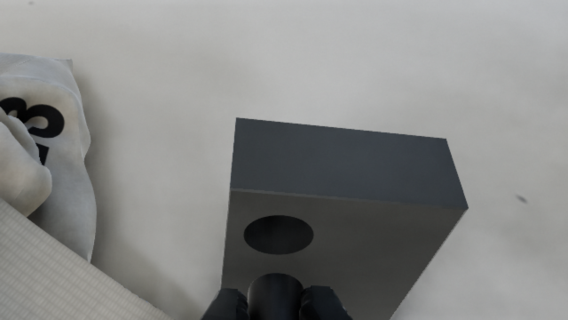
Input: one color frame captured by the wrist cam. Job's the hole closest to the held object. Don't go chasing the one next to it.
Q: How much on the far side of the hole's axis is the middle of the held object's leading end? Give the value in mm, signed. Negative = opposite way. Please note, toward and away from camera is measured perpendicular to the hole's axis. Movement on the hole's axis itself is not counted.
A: +2.6
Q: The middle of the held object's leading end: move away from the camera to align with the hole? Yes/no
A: no
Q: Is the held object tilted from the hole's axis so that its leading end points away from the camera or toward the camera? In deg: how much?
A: away, 15°
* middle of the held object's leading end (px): [276, 292]
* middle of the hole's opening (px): [278, 236]
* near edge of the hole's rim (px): [278, 215]
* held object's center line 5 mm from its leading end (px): [276, 307]
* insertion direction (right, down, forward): [-0.01, -0.74, 0.68]
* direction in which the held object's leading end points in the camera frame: [0.00, -0.53, 0.85]
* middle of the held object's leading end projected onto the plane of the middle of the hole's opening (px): [276, 241]
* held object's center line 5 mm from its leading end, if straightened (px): [276, 310]
